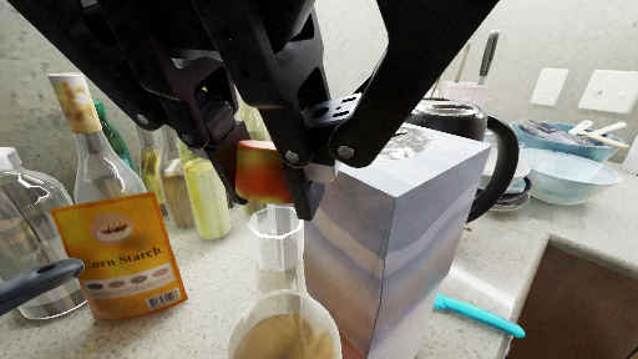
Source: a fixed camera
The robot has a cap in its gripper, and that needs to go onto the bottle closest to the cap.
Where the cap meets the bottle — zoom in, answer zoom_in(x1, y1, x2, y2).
zoom_in(200, 130, 360, 290)
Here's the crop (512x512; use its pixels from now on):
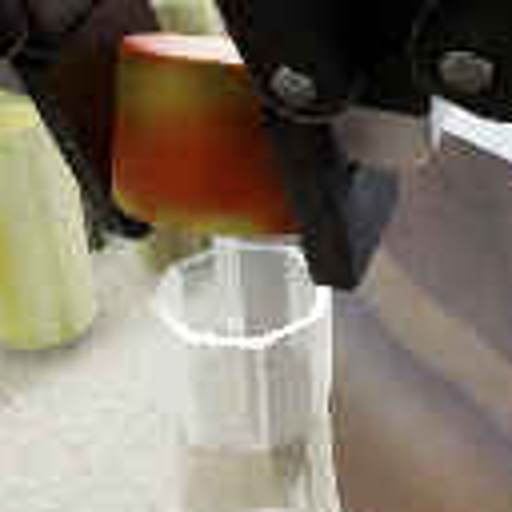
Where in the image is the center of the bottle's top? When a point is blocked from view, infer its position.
(243, 290)
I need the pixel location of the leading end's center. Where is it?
(222, 205)
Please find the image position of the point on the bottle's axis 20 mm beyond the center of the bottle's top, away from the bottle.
(236, 166)
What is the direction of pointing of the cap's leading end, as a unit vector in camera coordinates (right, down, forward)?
[-0.13, 0.97, 0.21]
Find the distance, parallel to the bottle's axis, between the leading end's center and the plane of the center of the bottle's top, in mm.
9.5 mm
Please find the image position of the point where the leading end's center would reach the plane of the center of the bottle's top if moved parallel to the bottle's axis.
(226, 260)
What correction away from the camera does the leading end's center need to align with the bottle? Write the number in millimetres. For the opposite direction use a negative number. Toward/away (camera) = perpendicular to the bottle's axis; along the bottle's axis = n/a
-7.9
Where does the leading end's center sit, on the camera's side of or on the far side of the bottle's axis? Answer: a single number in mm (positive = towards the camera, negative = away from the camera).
-7.9
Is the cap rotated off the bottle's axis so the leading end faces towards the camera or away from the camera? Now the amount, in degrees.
towards, 14 degrees
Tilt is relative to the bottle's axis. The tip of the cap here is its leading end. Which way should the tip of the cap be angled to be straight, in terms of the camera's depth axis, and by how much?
Away from the camera, 14°
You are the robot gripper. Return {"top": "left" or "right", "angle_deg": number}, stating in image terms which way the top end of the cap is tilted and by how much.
{"top": "right", "angle_deg": 9}
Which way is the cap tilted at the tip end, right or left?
Left
